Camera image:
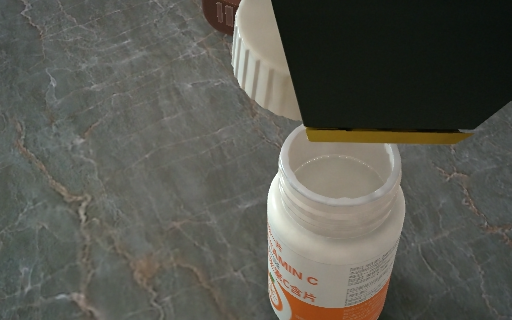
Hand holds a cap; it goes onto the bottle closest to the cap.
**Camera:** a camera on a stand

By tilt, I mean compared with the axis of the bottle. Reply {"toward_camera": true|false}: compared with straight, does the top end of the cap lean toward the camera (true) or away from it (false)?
{"toward_camera": true}
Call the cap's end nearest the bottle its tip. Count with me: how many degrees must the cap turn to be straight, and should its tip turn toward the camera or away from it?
3 degrees, toward the camera.
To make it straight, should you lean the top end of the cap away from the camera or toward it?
away
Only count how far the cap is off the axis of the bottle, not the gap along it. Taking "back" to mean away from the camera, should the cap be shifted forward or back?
forward
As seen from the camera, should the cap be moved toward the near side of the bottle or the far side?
near
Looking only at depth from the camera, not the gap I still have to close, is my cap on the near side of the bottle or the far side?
It's on the far side.
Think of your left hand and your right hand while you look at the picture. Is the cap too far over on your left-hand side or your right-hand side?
It's too far over on the left-hand side.
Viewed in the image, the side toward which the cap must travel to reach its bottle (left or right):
Right
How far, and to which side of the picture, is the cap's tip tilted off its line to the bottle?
6° to the left
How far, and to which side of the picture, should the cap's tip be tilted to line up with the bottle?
6° to the right
